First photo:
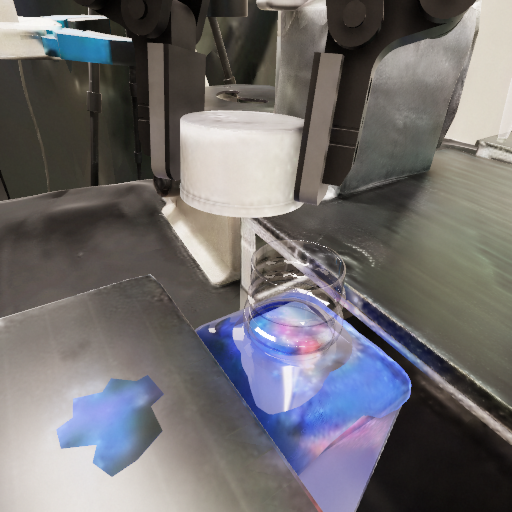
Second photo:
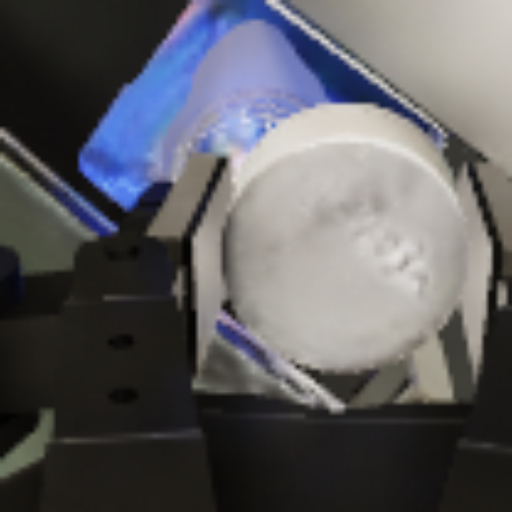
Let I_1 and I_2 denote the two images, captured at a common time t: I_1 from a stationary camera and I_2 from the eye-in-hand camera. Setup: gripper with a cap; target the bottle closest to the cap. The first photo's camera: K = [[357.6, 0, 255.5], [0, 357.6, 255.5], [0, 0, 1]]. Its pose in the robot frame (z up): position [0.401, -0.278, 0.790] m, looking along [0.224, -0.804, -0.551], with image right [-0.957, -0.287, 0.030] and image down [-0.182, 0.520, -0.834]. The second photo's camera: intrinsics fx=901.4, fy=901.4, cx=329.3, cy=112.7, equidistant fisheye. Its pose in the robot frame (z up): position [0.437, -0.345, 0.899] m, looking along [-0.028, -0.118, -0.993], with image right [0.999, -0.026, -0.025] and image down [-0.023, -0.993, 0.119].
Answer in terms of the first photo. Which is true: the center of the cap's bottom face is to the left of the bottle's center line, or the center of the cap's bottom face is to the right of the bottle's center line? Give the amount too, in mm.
left, 20 mm

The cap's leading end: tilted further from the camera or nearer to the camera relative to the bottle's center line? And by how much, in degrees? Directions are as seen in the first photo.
nearer, 5°

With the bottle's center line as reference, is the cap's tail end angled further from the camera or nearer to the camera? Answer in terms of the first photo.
further

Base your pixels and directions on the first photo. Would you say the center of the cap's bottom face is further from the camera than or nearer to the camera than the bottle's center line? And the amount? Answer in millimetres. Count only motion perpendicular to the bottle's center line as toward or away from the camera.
further, 3 mm

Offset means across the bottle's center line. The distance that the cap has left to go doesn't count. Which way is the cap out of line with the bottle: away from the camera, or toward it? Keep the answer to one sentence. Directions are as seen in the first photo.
It is out of line away from the camera.

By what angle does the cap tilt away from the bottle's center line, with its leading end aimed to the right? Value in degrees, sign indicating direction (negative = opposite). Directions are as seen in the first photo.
-1

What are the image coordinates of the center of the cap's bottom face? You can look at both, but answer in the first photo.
[243, 194]

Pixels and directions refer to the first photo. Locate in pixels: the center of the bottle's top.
[297, 261]

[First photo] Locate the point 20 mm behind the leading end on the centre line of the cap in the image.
[245, 130]

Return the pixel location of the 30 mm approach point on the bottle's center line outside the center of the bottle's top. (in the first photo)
[306, 181]

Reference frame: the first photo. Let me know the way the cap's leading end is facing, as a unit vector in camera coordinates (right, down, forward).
[-0.05, 0.88, 0.48]

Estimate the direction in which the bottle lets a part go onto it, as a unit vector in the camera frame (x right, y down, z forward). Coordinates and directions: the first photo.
[-0.03, 0.83, 0.55]

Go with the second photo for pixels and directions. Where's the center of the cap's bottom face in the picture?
[345, 214]

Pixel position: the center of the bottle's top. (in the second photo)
[248, 197]

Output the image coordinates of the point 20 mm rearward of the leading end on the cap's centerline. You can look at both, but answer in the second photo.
[345, 254]

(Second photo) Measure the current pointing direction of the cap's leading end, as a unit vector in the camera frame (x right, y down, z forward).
[0.02, -0.20, 0.98]

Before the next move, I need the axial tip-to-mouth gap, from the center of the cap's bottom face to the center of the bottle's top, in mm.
23 mm

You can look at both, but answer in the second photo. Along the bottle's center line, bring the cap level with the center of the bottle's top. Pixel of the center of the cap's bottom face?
[346, 188]

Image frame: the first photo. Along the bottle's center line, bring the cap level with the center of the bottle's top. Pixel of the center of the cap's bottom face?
[242, 253]

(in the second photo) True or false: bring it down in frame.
True

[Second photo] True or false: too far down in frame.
False
